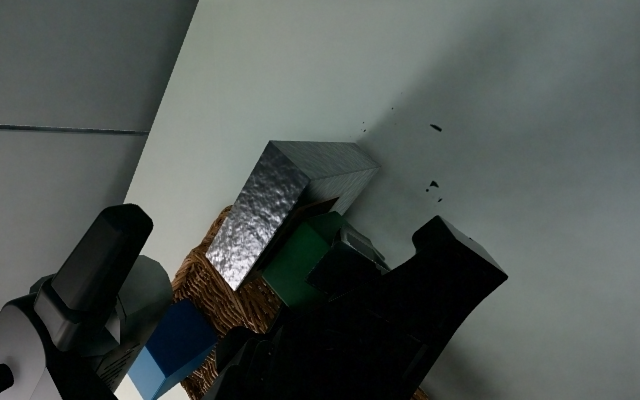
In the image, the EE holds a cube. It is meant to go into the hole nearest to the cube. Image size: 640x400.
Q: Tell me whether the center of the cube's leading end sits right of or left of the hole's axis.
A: left
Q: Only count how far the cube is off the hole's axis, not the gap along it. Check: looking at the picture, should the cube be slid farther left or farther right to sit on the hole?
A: Farther right
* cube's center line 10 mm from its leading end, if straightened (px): [310, 250]
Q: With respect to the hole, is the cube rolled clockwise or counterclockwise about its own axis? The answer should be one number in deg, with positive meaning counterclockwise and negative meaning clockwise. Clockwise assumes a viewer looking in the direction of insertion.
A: -7
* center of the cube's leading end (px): [300, 239]
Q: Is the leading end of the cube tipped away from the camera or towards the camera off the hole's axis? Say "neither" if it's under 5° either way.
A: neither
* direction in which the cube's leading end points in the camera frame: [-0.69, -0.67, 0.26]
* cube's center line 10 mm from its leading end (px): [310, 250]
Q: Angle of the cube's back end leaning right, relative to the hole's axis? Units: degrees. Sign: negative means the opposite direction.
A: 0
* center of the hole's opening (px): [300, 231]
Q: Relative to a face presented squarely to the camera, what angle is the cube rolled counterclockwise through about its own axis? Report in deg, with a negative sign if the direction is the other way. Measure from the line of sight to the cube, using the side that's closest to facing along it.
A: 28
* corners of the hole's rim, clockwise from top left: [298, 210], [340, 196], [301, 246], [255, 272]
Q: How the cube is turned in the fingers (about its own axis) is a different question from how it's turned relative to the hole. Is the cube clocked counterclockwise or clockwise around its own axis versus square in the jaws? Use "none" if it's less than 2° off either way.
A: none
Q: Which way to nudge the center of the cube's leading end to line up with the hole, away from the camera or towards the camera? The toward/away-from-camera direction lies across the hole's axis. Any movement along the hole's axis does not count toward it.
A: towards
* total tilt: 0°
